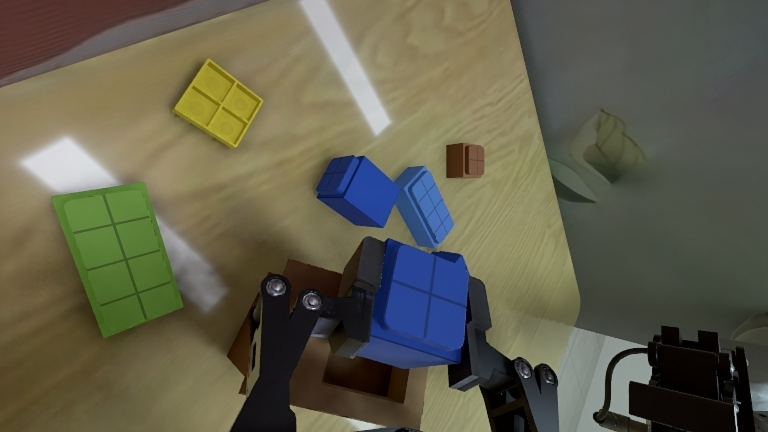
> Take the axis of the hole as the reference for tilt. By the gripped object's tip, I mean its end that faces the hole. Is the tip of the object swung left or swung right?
It's swung left.
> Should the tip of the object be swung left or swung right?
It should be swung right.
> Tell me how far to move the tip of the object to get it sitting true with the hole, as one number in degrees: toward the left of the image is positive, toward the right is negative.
-8°
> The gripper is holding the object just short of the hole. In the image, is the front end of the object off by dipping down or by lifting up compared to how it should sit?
down
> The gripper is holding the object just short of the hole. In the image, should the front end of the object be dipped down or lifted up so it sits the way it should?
up
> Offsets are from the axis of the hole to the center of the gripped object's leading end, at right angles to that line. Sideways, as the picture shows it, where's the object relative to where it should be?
Too far right
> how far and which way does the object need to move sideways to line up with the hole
0.8 mm left
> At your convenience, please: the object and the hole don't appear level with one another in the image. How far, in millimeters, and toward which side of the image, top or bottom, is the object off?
Toward the top, 11.5 mm
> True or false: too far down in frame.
False
